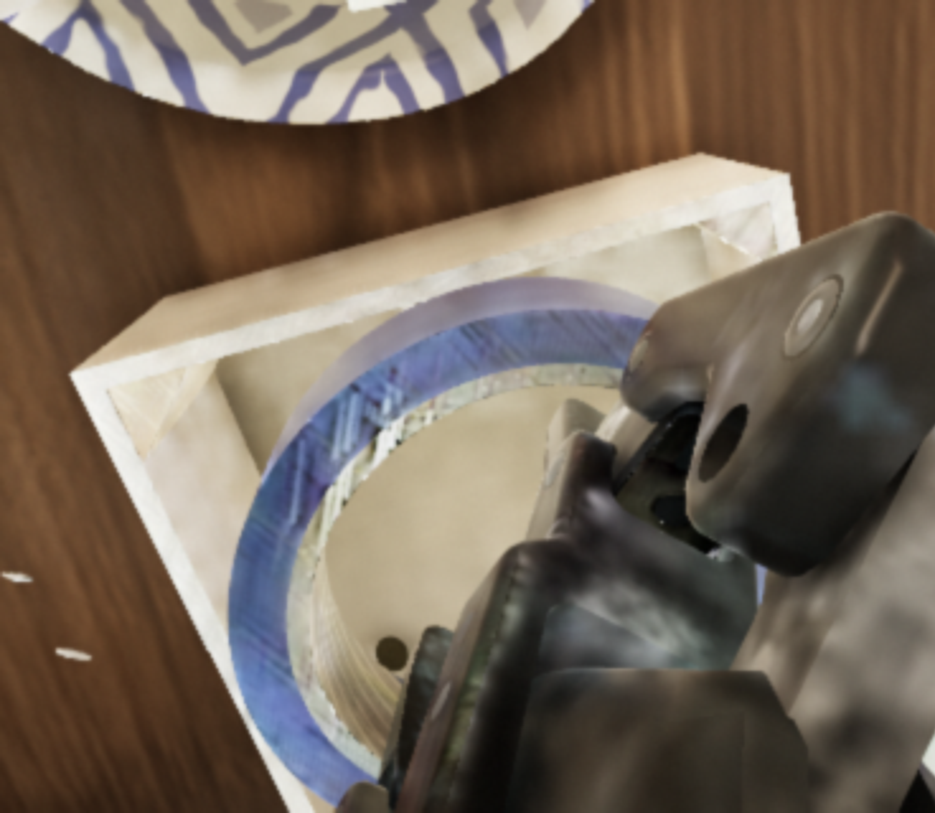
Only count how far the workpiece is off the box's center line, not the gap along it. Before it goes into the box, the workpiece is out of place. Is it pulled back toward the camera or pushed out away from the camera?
Pulled back
